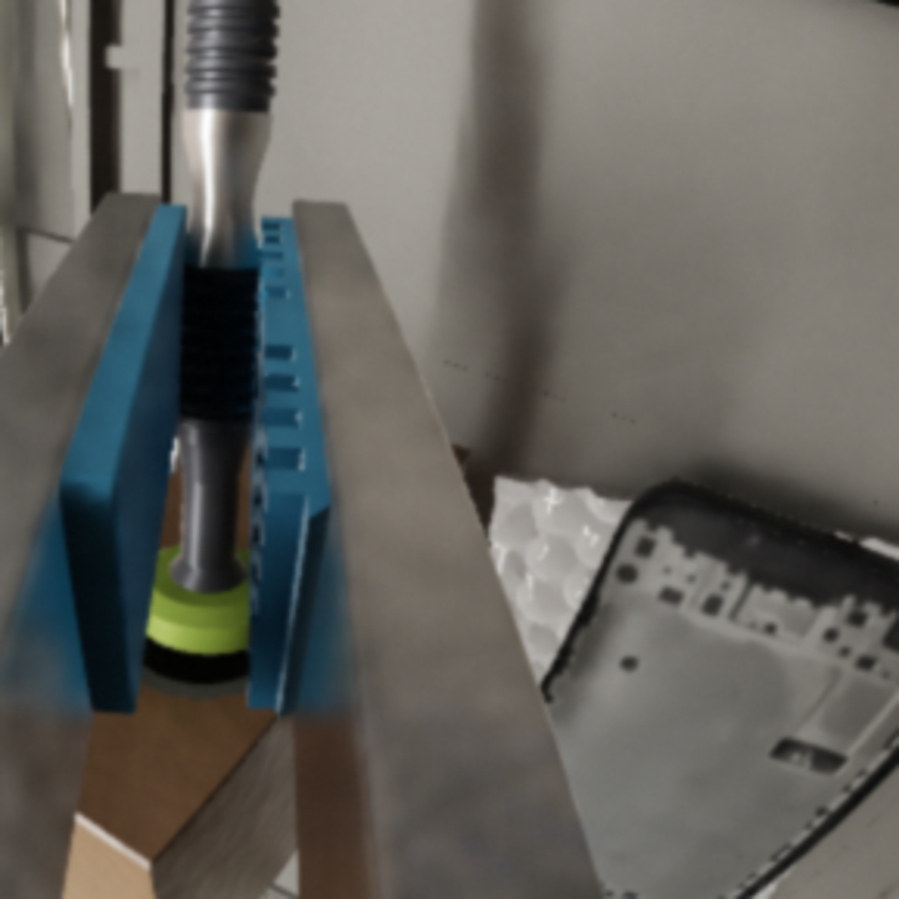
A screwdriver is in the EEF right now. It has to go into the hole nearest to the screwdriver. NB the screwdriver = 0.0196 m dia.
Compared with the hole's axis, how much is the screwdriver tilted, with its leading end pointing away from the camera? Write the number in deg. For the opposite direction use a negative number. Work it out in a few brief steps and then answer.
If it were straight, the screwdriver would be seen about 44° from end-on
It's seen about 55° from end-on
Its back end leans 55 - 44 = 11° away from the camera, so its leading end points toward the camera
So: -11
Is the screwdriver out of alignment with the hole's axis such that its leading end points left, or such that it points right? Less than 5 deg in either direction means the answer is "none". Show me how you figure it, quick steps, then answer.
Leading end at x=206, y=609
50 mm back along its center line: x=223, y=197
If it were straight, that would be at x=210, y=213
The difference has a component of 14.2 px right
At about 10.28 px/mm, that's 14.2 / 10.28 = 1.4 mm
Its back end leans asin(1.4 / 50) = 2° that way, so its leading end points left
So: none
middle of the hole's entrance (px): x=203, y=621
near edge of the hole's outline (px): x=203, y=684
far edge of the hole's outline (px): x=203, y=567
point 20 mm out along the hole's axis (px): x=203, y=498
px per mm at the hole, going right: 7.9
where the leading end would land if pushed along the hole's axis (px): x=206, y=620
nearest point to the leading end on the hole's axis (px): x=203, y=611
